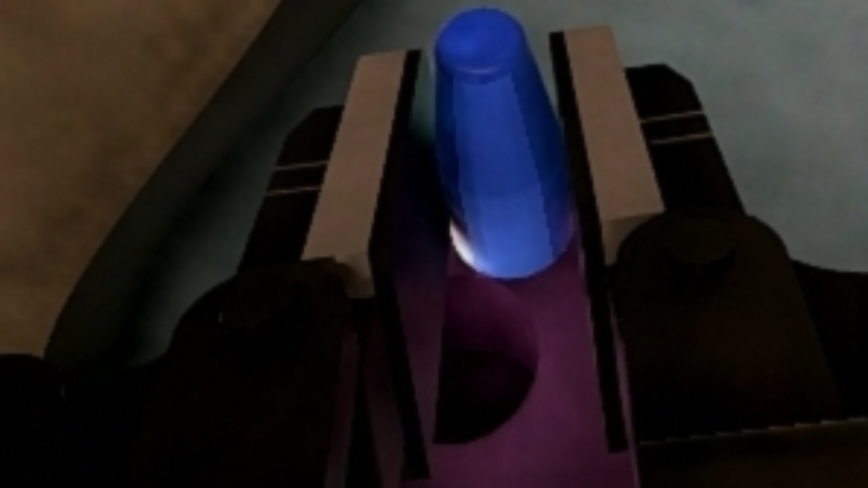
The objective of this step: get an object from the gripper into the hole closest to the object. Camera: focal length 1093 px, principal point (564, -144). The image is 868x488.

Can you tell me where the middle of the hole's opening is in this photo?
(455, 355)
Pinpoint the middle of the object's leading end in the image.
(513, 221)
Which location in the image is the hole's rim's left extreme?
(372, 381)
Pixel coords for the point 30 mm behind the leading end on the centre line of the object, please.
(483, 60)
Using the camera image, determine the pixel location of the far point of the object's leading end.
(498, 169)
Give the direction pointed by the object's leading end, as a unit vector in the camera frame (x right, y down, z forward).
[0.07, 0.75, 0.66]
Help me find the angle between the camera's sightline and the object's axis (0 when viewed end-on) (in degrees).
30.6°
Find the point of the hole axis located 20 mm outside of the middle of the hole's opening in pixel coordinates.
(428, 267)
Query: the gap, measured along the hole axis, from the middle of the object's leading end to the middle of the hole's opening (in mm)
6.2 mm
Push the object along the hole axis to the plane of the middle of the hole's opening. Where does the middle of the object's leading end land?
(518, 247)
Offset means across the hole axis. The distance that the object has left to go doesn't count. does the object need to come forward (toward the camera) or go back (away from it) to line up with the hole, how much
forward, 10.3 mm
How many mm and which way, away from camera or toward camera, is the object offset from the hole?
10.3 mm away from the camera.
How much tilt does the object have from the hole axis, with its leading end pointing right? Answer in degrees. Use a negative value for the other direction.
-0.2
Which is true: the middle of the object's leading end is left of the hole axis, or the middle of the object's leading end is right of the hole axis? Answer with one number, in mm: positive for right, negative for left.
9.9
